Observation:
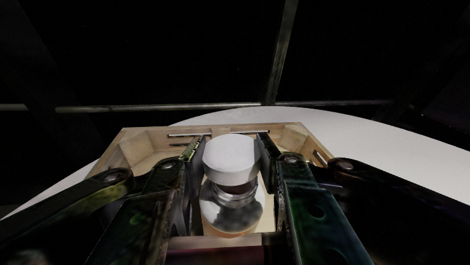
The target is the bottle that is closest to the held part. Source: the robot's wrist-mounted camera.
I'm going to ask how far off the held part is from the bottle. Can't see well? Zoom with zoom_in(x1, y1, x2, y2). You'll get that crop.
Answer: zoom_in(160, 130, 260, 230)
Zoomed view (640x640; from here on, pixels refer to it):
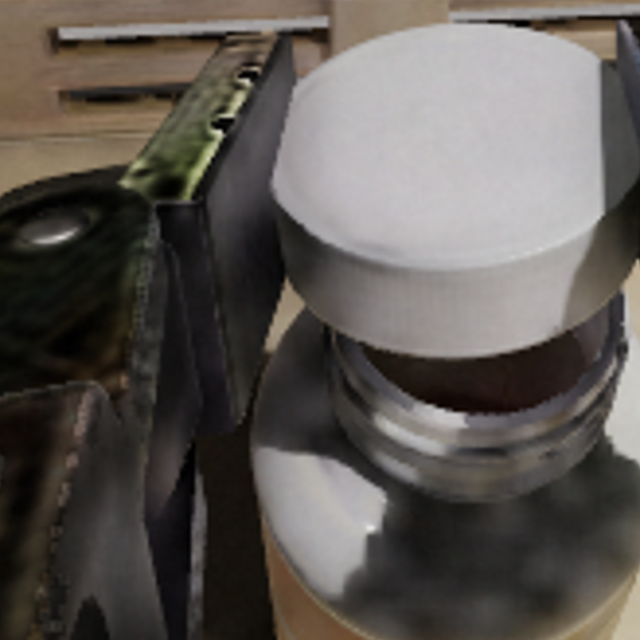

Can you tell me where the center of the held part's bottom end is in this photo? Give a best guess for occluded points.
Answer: x=461, y=207

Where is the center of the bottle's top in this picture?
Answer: x=478, y=286

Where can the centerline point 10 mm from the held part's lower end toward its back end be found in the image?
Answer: x=456, y=135

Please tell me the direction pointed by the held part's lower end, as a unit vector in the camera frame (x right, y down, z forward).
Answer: [0.04, 0.86, 0.52]

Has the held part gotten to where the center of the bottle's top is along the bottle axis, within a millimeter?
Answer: no

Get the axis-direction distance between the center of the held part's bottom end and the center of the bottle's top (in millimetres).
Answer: 13 mm

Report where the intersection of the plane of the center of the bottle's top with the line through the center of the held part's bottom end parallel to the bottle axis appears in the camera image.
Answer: x=454, y=283

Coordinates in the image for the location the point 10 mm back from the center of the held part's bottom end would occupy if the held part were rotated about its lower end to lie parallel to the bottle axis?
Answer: x=467, y=141

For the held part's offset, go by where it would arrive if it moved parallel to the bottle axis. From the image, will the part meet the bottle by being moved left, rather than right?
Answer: No

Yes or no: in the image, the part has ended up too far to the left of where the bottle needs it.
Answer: Yes

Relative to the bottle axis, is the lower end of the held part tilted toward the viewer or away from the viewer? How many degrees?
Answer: toward, 5.2°

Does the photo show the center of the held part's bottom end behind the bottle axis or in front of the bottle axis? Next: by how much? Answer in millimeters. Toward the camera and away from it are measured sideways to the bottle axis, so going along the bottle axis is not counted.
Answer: 0 mm
